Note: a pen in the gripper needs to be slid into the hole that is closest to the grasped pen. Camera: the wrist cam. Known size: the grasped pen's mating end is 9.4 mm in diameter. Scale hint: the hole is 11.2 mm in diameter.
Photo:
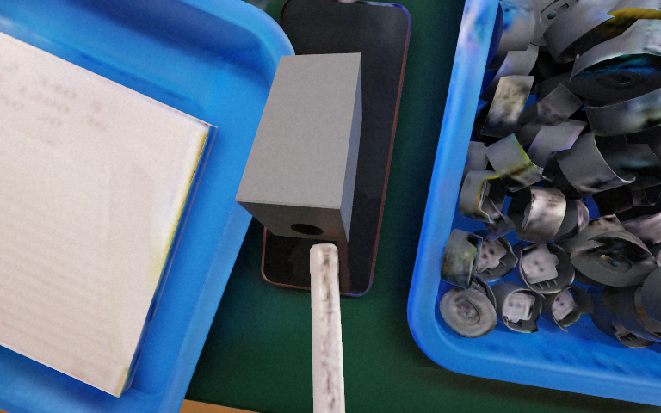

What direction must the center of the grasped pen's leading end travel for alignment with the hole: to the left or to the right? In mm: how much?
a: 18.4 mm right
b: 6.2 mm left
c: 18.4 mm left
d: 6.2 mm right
b
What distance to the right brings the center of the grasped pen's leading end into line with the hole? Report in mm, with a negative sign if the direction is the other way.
-6.2
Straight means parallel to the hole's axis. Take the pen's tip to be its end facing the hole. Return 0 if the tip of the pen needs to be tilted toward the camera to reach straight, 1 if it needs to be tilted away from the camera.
1
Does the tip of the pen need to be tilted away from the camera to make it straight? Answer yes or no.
yes
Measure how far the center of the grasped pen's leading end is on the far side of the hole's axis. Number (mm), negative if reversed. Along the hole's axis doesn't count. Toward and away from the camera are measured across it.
1.0
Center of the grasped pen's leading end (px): (323, 245)
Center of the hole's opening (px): (306, 229)
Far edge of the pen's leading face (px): (322, 246)
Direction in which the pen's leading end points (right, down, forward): [-0.04, -0.96, 0.27]
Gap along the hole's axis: 3.9 mm
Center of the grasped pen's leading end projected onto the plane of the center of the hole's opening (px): (325, 233)
